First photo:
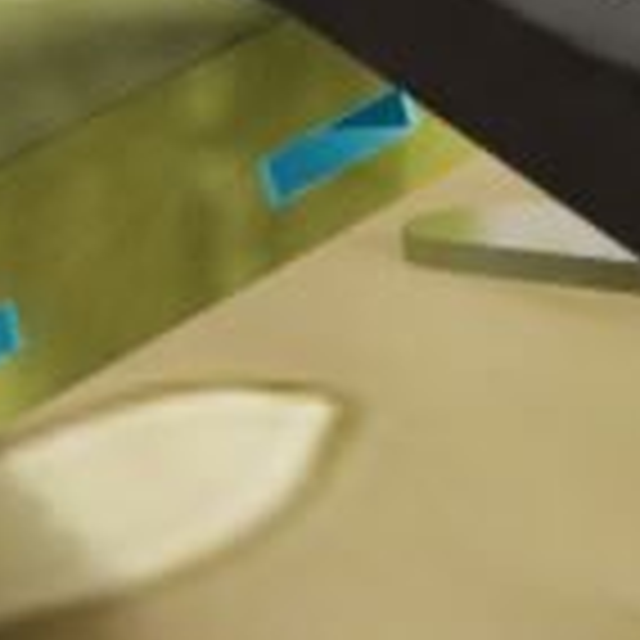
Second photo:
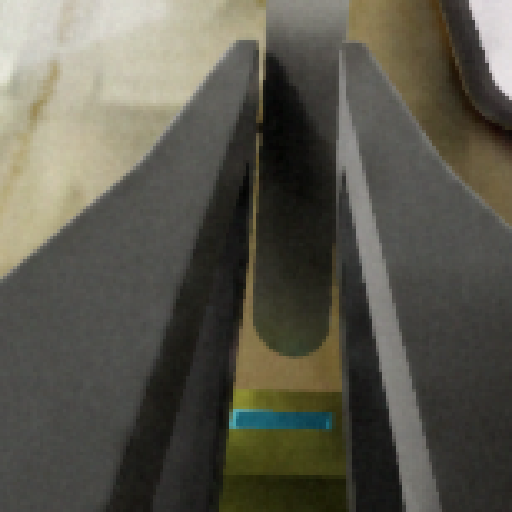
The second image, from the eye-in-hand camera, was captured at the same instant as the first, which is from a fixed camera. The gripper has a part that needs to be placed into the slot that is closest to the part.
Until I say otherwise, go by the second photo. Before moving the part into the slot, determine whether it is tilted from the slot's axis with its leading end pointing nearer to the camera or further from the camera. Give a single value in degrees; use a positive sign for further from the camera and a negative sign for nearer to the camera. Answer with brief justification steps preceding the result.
Leading end at (290, 352)
30 mm back along its center line: (300, 128)
If it were straight, that would be at (301, 135)
The difference has a component of 7.8 px further from the camera
At about 3.41 px/mm, that's 7.8 / 3.41 = 2.3 mm
Its rear end leans asin(2.3 / 30) = 4° that way, so its leading end points nearer to the camera
So: -4
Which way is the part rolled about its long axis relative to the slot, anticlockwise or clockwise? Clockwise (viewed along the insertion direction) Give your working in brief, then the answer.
Across its leading end, its midline runs from (263, 348) to (317, 357)
Matched to the slot, that would run from (262, 352) to (318, 353)
So it's rolled about 12° clockwise
So: Clockwise
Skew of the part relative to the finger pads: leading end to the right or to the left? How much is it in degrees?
1° left
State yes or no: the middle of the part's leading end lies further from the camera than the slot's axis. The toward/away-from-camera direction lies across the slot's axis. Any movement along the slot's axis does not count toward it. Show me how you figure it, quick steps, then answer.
The second photo: leading end at (290, 352), slot at (282, 419)
The first photo: leading end at (425, 229), slot at (340, 143)
Let g be the gap along the axis, d the offset away from the second photo's camera, and s the offset to the right in the second photo
s ≈ 0.6 mm
In the second photo it looks 7.4 mm out along the axis: 0.77 g + 0.64 d = 7.4
In the first photo it looks 5.1 mm across the axis (down is positive): 0.92 d + 0.38 s = 5.1
Solving: g = 5.2 mm, d = 5.3 mm
So: Yes
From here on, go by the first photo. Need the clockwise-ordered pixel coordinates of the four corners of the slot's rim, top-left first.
(266, 160), (399, 87), (411, 127), (279, 201)
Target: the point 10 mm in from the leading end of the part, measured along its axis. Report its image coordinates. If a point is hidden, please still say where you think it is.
(570, 244)
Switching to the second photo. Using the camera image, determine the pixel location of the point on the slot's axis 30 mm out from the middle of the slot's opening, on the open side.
(293, 195)
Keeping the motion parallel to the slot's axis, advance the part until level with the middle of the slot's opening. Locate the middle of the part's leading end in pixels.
(288, 389)
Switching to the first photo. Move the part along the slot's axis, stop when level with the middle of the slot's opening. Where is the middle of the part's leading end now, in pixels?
(357, 227)
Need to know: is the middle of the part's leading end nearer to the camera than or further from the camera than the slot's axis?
Further
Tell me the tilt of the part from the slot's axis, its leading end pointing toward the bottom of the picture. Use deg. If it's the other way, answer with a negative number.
-4
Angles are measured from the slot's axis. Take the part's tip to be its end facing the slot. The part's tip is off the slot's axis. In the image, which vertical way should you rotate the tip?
Down
